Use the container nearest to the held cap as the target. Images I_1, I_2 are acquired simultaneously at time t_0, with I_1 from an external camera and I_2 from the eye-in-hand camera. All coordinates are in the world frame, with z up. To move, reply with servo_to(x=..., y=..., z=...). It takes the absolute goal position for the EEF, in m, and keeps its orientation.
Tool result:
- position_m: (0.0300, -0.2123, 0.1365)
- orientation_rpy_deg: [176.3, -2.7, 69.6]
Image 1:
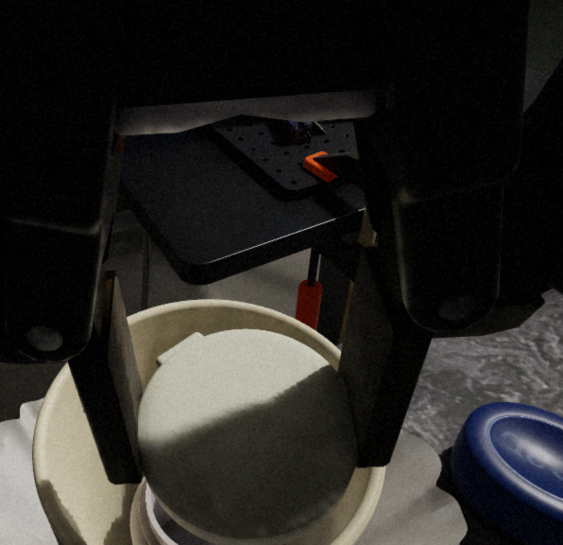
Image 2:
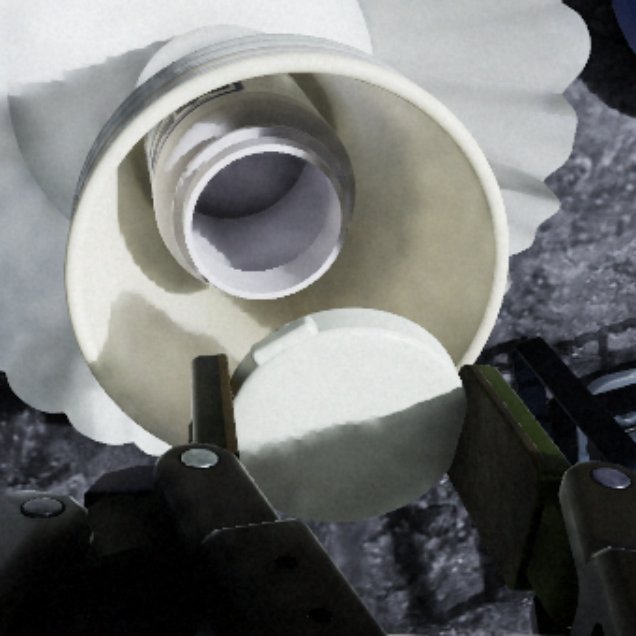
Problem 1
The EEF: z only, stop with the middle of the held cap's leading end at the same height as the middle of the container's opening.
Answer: servo_to(x=0.0300, y=-0.2123, z=0.1187)
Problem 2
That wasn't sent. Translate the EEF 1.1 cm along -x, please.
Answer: servo_to(x=0.0190, y=-0.2123, z=0.1365)
